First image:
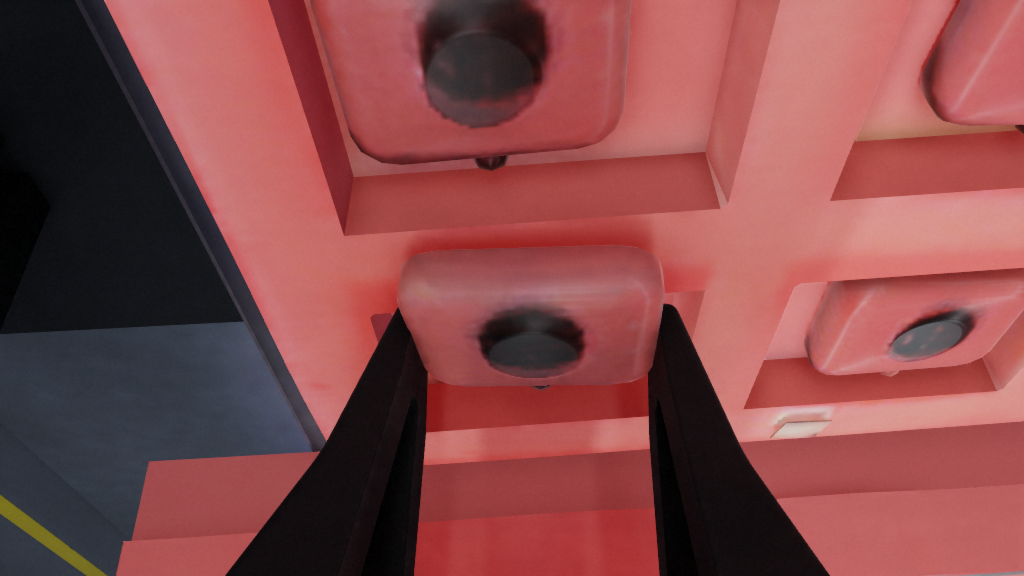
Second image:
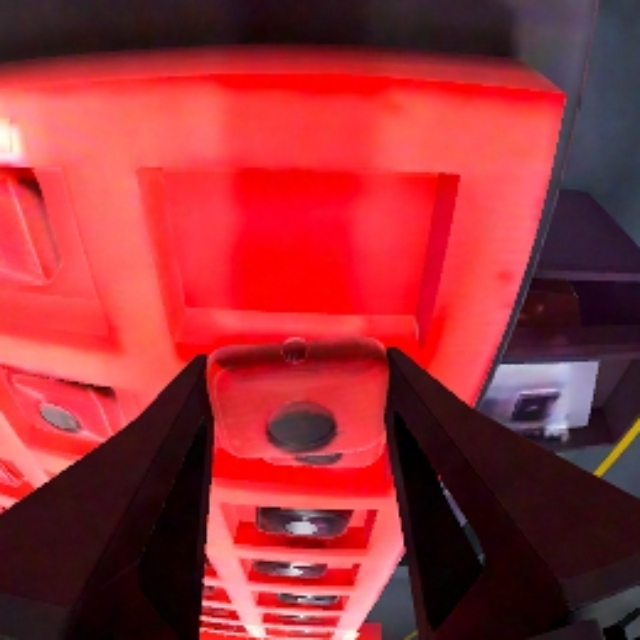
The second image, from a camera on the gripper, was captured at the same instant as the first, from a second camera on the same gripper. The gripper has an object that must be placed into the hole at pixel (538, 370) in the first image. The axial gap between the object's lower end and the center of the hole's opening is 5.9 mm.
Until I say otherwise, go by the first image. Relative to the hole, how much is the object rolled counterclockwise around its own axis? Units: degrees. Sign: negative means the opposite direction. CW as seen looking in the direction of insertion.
4
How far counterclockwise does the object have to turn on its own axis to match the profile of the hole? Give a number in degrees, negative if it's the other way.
-4
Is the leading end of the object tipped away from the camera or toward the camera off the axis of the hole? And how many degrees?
Toward, 5°
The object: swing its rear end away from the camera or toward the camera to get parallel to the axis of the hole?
Toward
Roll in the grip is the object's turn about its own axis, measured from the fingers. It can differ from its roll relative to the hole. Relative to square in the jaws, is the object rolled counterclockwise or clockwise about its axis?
Counterclockwise
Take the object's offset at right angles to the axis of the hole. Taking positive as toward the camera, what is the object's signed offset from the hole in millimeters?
+32.2 mm
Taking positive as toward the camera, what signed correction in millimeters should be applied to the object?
-32.2 mm
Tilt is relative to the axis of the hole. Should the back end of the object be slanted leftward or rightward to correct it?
It should be slanted rightward.
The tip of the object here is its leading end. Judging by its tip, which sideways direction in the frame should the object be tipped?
Left
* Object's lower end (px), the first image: (534, 301)
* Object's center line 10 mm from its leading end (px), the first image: (533, 354)
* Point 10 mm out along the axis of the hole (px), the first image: (542, 413)
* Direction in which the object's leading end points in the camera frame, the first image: [0.03, -0.85, 0.53]
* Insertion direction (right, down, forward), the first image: [-0.06, -0.79, 0.61]
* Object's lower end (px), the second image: (298, 391)
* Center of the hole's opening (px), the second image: (295, 271)
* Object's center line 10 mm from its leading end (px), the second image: (300, 422)
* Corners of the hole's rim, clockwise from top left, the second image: (134, 165), (461, 172), (423, 352), (171, 342)
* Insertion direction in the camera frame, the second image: [0.08, -0.54, 0.84]
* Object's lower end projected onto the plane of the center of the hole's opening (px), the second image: (300, 372)
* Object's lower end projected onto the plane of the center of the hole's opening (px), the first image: (531, 273)
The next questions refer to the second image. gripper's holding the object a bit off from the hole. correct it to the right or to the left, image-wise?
to the left
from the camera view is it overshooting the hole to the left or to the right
to the right
